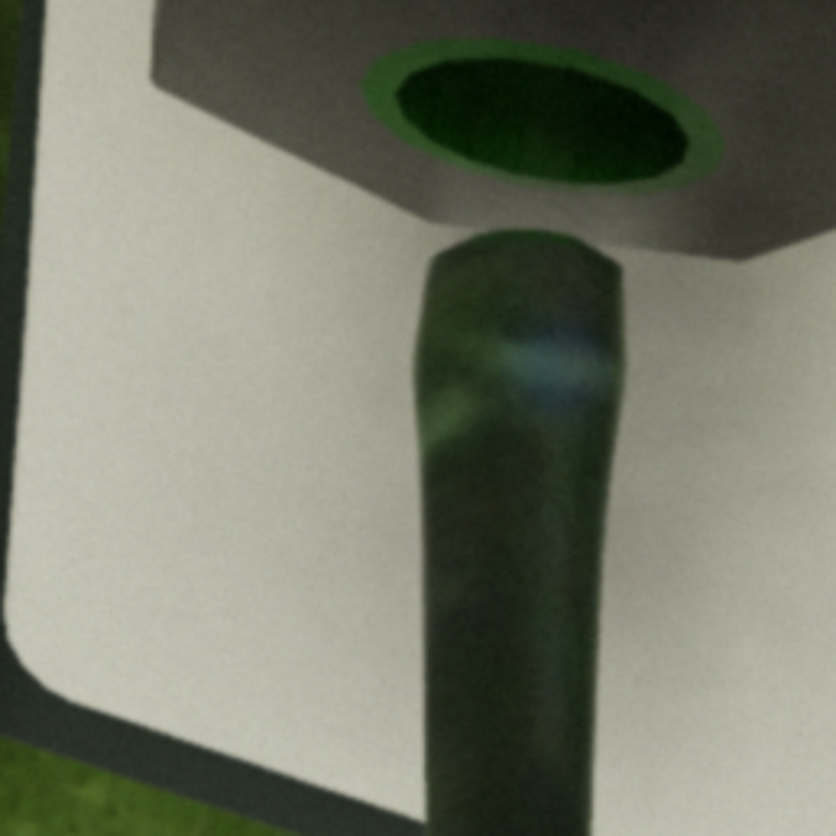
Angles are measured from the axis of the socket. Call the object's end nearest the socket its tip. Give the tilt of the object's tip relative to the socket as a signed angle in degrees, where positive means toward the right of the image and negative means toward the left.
-9°
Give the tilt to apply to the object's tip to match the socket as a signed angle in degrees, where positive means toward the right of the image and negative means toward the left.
+9°
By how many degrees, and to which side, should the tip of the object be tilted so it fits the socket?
9° to the right
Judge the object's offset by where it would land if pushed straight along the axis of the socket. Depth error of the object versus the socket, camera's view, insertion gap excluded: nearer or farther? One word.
farther
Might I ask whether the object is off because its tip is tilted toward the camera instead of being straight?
Yes
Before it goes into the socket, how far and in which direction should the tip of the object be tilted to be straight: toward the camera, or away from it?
2° away from the camera
